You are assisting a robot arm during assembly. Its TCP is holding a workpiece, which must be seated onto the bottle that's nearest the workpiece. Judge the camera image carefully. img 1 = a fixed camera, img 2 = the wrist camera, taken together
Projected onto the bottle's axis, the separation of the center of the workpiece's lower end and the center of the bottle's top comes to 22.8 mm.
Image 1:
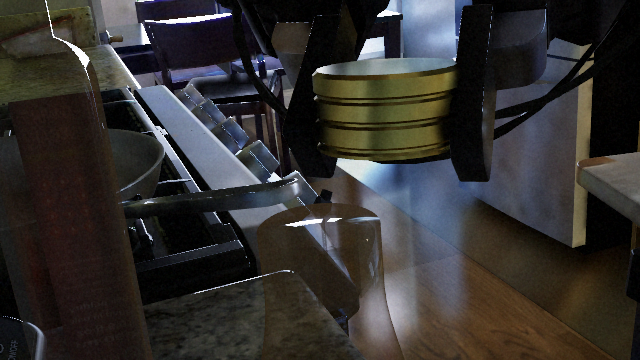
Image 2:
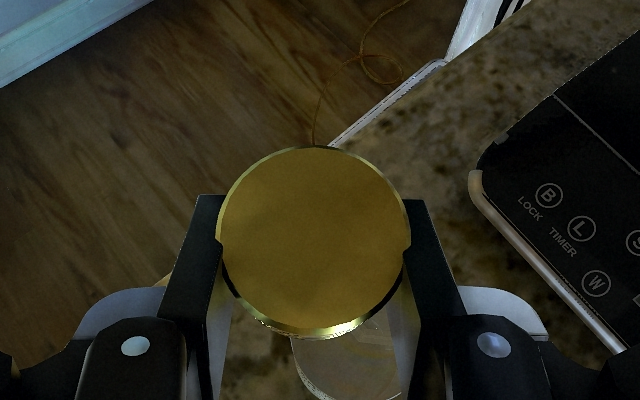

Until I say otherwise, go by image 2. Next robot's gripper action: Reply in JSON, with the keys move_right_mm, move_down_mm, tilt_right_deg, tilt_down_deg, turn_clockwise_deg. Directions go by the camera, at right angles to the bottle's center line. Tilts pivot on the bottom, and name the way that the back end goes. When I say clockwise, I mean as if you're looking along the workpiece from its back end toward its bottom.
{"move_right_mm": 20.0, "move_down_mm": 0.0, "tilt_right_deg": 0, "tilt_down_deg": -5, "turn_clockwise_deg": 0}
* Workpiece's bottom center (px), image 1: (389, 143)
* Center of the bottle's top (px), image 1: (318, 226)
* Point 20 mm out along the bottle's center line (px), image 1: (311, 153)
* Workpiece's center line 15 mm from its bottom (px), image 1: (386, 80)
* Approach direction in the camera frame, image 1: [0.09, 0.94, 0.34]
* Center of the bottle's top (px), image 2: (390, 281)
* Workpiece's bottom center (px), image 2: (312, 255)
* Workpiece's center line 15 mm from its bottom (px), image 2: (313, 237)
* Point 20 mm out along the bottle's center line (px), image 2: (405, 259)
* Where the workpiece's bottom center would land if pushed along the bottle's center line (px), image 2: (311, 281)
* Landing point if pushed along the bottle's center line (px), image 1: (393, 231)

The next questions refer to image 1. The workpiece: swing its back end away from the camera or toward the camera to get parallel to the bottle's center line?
Toward
